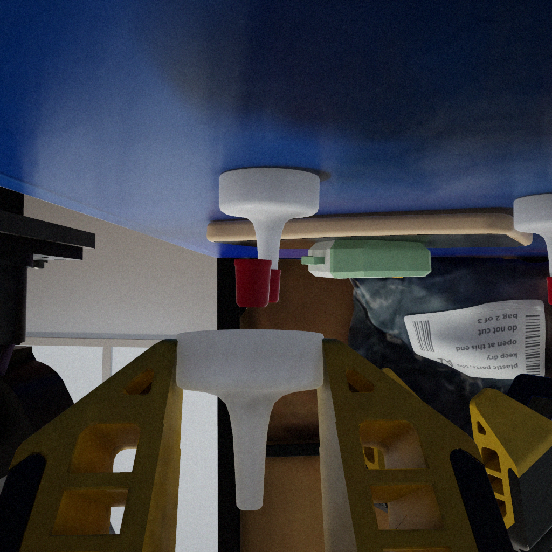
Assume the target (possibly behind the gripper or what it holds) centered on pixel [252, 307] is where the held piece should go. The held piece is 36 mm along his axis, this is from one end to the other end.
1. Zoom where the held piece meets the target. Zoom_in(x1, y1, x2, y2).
zoom_in(130, 250, 370, 490)
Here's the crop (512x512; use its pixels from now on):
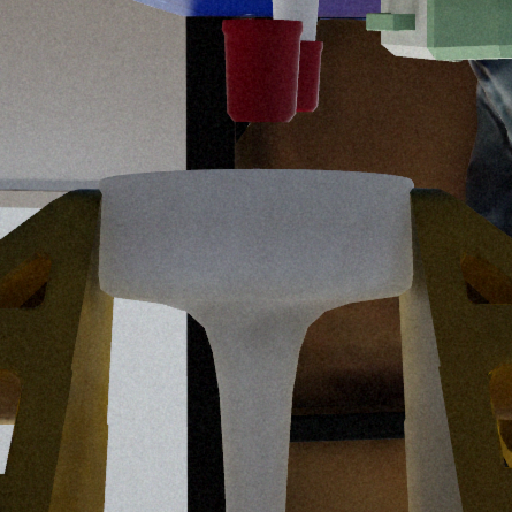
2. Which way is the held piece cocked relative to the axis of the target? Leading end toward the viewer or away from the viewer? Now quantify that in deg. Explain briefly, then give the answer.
Leading end at (256, 182)
30 mm back along its center line: (255, 487)
If it were straight, that would be at (252, 476)
The difference has a component of 13.3 px toward the viewer
At about 3.01 px/mm, that's 13.3 / 3.01 = 4.4 mm
Its back end leans asin(4.4 / 30) = 8° that way, so its leading end points away from the viewer
Final answer: away, 8 degrees
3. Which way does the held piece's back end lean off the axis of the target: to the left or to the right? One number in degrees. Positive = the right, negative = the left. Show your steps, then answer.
Leading end at (256, 182)
30 mm back along its center line: (255, 487)
If it were straight, that would be at (252, 476)
The difference has a component of 3.7 px to the right
At about 9.98 px/mm, that's 3.7 / 9.98 = 0.4 mm
Its back end leans asin(0.4 / 30) = 1° that way, so its leading end points to the left
Final answer: 1
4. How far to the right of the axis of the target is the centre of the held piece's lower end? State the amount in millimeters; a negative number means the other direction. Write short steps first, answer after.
Leading end at (256, 182), target at (261, 121)
Gap along the axis ≈ 6.2 mm
Pushed straight on, it lands at (257, 122)
Its miss has a component of 3.8 px to the left
Scale that way ≈ 9.67 px/mm
Offset = 3.8 / 9.67 = 0.4 mm
Final answer: -0.4
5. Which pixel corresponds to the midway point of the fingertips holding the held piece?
(257, 202)
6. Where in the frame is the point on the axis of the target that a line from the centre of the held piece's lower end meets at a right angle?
(260, 180)
